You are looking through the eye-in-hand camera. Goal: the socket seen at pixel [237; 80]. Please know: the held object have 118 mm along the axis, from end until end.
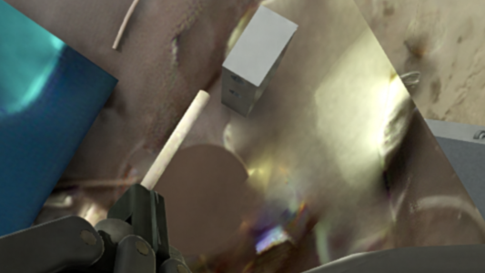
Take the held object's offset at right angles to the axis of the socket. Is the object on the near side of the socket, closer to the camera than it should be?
Yes
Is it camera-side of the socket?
Yes.
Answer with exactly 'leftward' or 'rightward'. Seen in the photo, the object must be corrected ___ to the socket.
rightward
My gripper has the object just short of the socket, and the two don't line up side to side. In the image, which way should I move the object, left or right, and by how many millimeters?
Right, 9 mm
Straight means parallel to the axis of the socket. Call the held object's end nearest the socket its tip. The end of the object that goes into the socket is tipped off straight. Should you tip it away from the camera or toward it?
toward
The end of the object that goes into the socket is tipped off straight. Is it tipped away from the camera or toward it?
away
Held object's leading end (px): [205, 94]
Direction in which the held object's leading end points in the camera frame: [0.53, -0.84, 0.07]
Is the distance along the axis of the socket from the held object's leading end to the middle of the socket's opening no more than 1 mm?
No
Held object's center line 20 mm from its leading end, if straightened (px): [180, 132]
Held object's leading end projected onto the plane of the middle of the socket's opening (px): [222, 66]
